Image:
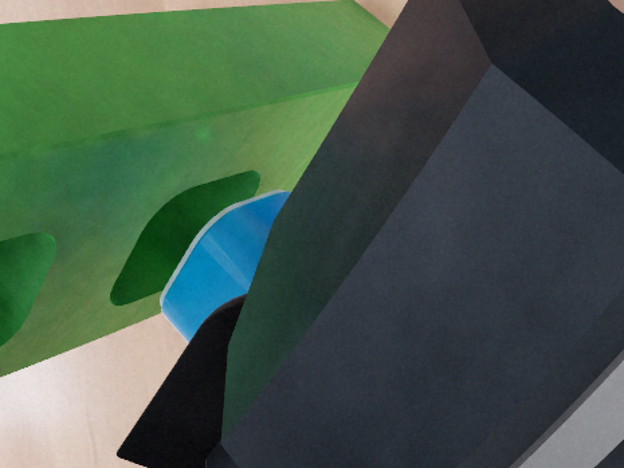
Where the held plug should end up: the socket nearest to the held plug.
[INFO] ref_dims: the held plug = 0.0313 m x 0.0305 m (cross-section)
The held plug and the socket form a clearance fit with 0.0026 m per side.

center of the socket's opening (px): [186, 239]
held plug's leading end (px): [220, 245]
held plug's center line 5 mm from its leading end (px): [237, 261]
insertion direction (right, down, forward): [-0.64, -0.60, 0.48]
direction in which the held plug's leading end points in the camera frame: [-0.66, -0.60, 0.46]
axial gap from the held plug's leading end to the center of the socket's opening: 10.5 mm
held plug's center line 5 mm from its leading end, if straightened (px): [236, 262]
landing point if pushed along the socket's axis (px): [186, 210]
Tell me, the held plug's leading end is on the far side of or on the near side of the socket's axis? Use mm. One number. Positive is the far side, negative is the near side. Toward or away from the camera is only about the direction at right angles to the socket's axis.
-11.7
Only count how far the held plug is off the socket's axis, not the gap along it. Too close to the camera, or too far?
Too close.
